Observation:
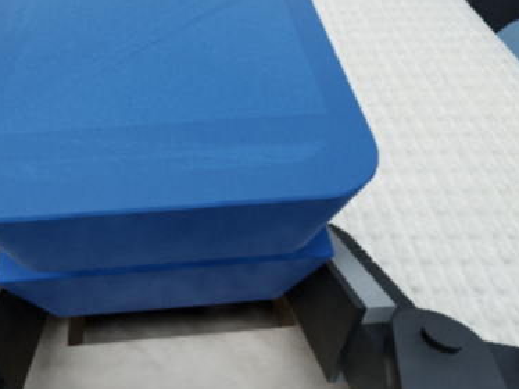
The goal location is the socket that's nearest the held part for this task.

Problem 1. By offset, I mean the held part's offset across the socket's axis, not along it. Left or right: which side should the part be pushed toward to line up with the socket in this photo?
right
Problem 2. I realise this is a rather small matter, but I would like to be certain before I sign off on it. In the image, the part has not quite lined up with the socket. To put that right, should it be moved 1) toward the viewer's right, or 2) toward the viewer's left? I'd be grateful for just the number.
1
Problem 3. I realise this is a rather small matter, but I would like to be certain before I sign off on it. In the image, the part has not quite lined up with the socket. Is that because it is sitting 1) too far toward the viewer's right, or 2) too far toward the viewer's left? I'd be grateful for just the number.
2
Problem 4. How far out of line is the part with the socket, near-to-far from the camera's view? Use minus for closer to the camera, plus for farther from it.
+7.1 mm
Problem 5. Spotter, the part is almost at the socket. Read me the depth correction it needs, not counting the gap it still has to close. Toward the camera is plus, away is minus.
+7.1 mm
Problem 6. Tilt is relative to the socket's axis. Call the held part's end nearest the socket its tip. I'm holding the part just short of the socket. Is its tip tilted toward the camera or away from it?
Away from the camera.
